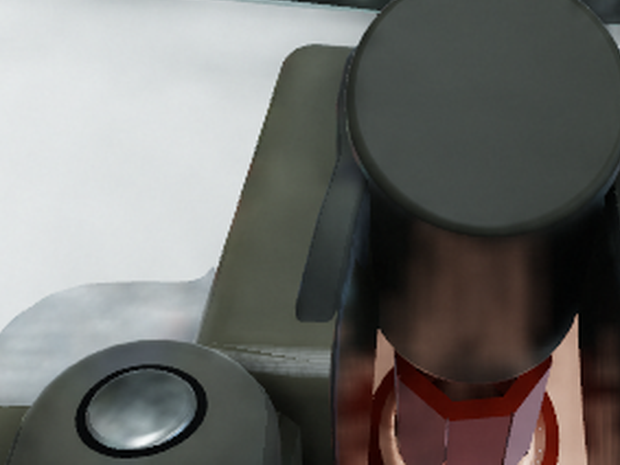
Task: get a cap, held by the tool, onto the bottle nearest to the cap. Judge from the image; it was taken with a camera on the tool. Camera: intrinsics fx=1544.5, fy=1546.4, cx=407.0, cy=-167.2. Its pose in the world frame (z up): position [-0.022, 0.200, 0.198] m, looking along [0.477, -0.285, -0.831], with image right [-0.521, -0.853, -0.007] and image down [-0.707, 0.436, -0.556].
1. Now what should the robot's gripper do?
Move the cap 4.2 mm closer to the camera. Then slide it straight on.
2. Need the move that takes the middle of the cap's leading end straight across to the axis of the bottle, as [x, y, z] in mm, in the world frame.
[-3.5, 2.3, 0.0]
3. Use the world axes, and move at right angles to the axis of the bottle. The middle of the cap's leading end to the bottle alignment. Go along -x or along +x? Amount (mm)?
-x, 3.5 mm
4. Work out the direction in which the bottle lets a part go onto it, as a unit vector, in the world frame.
[0.00, 0.00, -1.00]
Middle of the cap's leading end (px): (473, 272)
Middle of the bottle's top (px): (472, 337)
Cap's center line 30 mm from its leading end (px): (486, 122)
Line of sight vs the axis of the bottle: 15.8°
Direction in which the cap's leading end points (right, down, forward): [0.01, 0.54, 0.84]
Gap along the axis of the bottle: 2.5 mm
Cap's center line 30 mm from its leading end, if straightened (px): (487, 114)
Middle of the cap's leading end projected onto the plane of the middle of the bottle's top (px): (472, 282)
